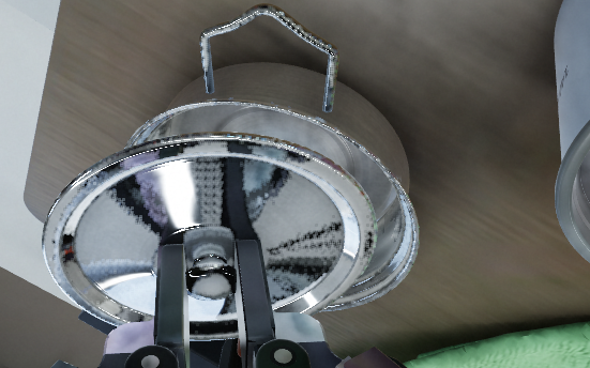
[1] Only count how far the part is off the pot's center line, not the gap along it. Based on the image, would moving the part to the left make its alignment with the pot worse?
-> Yes
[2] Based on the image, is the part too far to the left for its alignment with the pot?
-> Yes
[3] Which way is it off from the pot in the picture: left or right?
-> Left
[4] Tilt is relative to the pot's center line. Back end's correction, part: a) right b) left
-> b
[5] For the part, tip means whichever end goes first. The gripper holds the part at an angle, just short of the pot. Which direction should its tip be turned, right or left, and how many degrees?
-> Right, 21 degrees
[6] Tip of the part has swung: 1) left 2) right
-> 1
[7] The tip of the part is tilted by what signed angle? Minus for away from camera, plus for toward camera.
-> -6°
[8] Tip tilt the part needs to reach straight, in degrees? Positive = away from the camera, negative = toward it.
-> -6°
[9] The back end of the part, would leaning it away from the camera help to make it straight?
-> Yes
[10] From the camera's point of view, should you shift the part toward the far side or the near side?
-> The far side
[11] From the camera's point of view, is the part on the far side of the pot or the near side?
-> The near side
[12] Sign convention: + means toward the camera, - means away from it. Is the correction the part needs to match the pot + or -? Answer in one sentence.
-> The correction is -.
